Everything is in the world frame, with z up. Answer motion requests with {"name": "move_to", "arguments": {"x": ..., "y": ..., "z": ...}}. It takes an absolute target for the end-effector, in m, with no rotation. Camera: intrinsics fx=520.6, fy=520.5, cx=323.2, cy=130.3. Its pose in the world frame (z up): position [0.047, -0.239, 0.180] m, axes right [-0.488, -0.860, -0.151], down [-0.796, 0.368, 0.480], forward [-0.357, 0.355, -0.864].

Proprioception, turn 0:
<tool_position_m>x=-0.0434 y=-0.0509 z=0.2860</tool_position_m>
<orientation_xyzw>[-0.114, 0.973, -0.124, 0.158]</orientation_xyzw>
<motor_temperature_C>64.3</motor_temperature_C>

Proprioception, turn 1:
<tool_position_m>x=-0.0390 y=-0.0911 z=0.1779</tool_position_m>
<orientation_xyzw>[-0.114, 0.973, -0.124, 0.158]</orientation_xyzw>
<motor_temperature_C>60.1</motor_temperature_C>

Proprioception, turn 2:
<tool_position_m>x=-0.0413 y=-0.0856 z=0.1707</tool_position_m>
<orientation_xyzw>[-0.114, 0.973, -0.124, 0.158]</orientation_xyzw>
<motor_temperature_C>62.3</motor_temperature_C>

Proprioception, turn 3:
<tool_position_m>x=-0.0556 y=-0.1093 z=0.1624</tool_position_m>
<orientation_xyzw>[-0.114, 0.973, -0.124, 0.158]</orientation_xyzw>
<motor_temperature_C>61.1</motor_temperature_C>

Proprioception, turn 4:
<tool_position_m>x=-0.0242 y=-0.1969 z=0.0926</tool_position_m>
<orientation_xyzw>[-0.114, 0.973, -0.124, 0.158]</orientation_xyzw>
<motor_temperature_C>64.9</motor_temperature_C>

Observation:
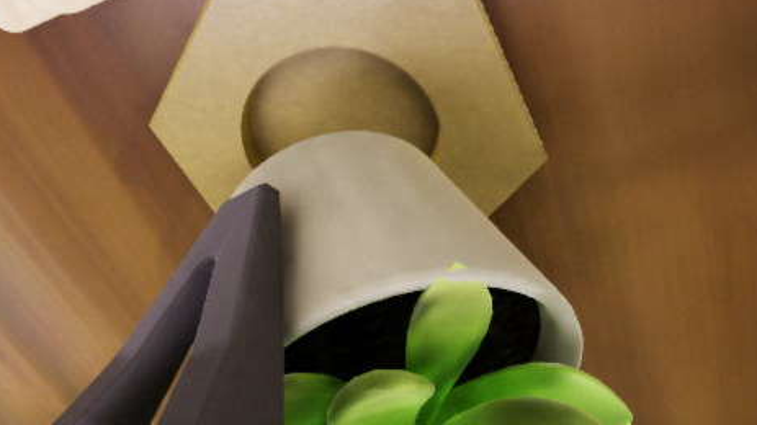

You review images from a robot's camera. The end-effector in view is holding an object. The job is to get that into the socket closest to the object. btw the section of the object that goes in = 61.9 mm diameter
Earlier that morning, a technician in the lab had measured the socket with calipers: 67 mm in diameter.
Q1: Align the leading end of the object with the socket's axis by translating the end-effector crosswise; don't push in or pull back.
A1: {"name": "move_to", "arguments": {"x": -0.0225, "y": -0.1922, "z": 0.0926}}

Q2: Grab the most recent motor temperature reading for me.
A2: 64.9 C
